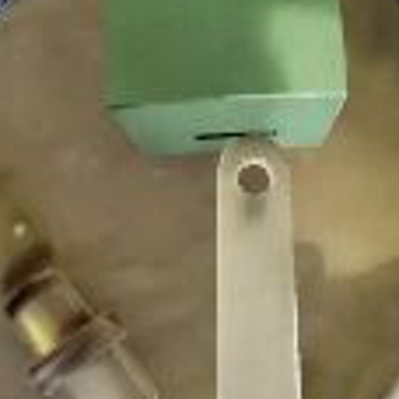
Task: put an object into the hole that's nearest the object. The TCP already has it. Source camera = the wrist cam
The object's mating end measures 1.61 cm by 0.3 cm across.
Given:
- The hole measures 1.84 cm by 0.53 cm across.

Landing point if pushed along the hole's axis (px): (252, 129)
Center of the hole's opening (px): (236, 135)
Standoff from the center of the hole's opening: 1.1 mm
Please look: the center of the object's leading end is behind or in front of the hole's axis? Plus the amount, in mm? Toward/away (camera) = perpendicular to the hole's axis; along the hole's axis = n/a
Can't tell exactly from this view: somewhere between 16.0 mm in front and 1.0 mm in front. A closer look or another angle would help.
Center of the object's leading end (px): (252, 134)
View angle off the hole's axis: 77°
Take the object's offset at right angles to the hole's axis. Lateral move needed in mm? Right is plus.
-3.5 mm
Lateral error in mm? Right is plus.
3.5 mm
